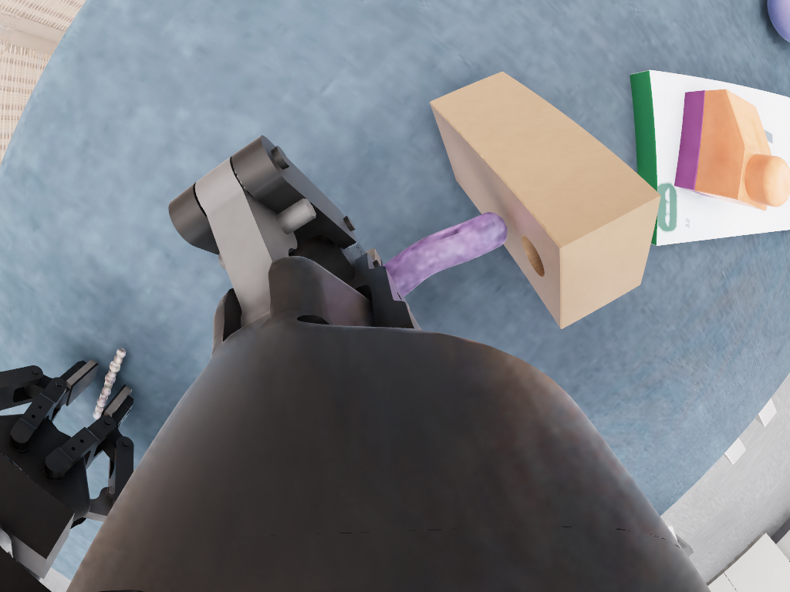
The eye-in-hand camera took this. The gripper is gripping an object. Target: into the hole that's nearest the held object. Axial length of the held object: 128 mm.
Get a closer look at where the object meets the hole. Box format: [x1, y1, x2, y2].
[370, 110, 570, 310]
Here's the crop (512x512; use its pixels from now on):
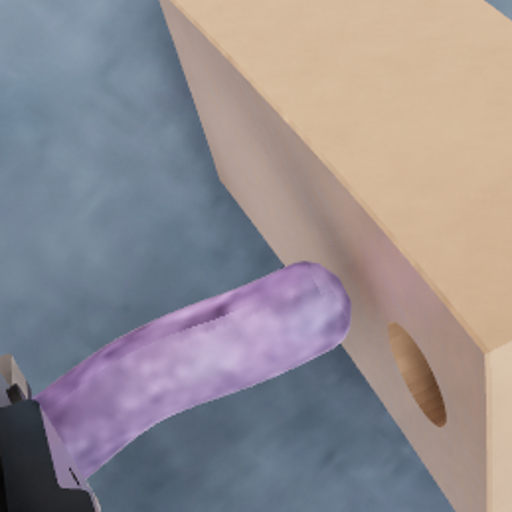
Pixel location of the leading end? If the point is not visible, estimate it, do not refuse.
(347, 293)
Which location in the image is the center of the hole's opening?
(416, 374)
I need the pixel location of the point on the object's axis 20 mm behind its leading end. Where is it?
(230, 343)
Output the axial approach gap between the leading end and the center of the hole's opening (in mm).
2.5
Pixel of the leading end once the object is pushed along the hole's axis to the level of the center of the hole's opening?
(361, 286)
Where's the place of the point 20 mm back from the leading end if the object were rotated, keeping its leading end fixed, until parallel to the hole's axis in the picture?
(233, 349)
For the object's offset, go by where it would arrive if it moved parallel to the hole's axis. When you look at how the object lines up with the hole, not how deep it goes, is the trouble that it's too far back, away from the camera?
Yes
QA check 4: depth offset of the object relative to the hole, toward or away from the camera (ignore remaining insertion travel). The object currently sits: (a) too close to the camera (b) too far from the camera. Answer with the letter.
b
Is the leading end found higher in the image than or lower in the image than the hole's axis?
higher
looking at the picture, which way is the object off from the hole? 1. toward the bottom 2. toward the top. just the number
2
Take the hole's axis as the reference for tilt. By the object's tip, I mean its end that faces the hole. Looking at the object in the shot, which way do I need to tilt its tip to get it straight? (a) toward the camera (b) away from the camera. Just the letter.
b
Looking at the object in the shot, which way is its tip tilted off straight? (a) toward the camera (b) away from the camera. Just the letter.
a
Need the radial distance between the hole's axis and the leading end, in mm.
17.0
